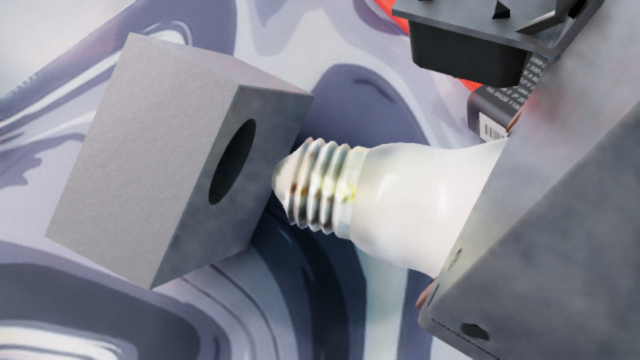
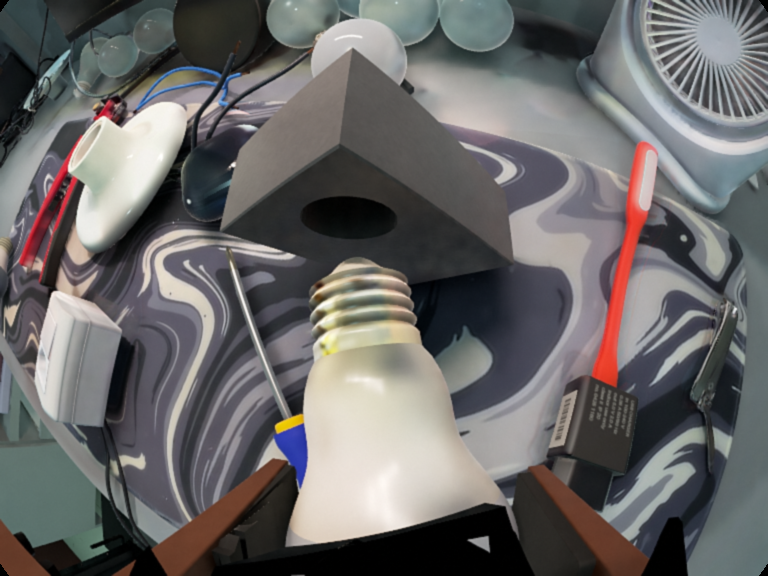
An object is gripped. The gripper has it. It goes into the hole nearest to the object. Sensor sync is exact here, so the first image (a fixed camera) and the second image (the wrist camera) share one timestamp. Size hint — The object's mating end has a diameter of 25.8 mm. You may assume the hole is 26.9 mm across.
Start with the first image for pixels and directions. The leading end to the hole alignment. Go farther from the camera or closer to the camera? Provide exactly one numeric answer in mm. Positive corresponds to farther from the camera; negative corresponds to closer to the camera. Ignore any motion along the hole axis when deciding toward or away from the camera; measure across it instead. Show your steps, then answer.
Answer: The first image: leading end at (275, 175), hole at (232, 162)
The second image: leading end at (354, 263), hole at (348, 220)
Let g be the gap along the axis, d the offset away from the first image's camera, and s the offset downward in the first image
s ≈ -1.8 mm
In the first image it looks 12.4 mm out along the axis: 0.97 g + 0.25 d = 12.4
In the second image it looks 2.3 mm across the axis (right is positive): 0.64 d - 0.77 s = 2.3
Solving: g = 12.4 mm, d = 1.4 mm
Answer: -1.4
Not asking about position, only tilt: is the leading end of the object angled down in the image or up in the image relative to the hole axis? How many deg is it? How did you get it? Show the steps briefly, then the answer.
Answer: Leading end at (275, 175)
50 mm back along its center line: (450, 214)
If it were straight, that would be at (436, 254)
The difference has a component of 42.5 px up in the image
At about 3.67 px/mm, that's 42.5 / 3.67 = 11.6 mm
Its rear end leans asin(11.6 / 50) = 13° that way, so its leading end points down in the image
Answer: 13° down
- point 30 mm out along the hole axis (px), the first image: (327, 208)
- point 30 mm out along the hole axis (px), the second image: (342, 330)
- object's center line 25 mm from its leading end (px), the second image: (368, 357)
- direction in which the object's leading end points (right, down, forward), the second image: [-0.16, -0.91, 0.37]
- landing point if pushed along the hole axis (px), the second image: (357, 220)
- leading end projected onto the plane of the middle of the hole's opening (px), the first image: (236, 156)
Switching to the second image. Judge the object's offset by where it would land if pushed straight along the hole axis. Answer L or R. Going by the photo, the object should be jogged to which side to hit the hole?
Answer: L
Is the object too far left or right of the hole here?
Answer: right
